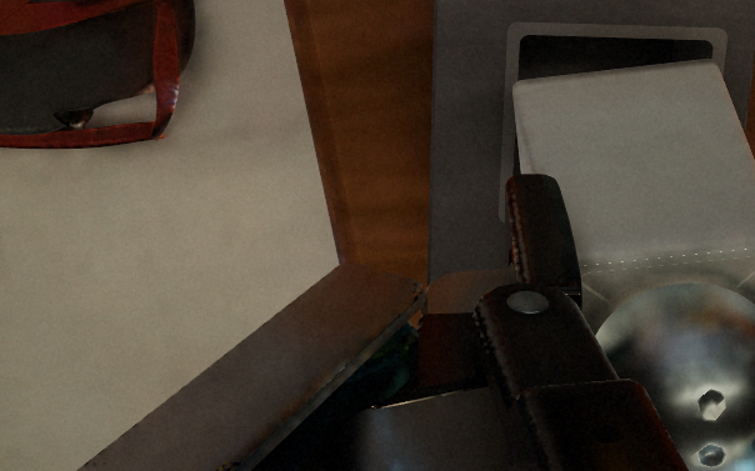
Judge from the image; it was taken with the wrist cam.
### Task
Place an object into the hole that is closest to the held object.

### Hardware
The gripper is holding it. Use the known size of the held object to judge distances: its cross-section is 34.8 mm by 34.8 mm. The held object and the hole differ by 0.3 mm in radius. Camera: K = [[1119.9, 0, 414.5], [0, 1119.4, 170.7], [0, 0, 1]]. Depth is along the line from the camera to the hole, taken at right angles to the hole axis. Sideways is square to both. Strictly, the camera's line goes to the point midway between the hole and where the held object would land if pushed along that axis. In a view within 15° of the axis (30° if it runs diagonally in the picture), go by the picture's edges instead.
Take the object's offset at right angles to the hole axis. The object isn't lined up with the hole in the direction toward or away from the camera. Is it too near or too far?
Too far
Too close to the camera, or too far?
Too far.
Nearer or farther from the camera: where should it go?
nearer
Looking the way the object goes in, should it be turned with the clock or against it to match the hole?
With it
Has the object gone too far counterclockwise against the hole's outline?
Yes
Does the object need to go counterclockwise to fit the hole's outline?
No
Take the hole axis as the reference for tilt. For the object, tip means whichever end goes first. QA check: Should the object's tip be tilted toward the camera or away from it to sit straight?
The tip should be tilted 6° away from the camera.
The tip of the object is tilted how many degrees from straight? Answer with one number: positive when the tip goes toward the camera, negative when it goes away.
+6°
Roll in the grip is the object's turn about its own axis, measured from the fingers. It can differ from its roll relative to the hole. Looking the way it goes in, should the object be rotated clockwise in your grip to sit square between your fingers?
Yes
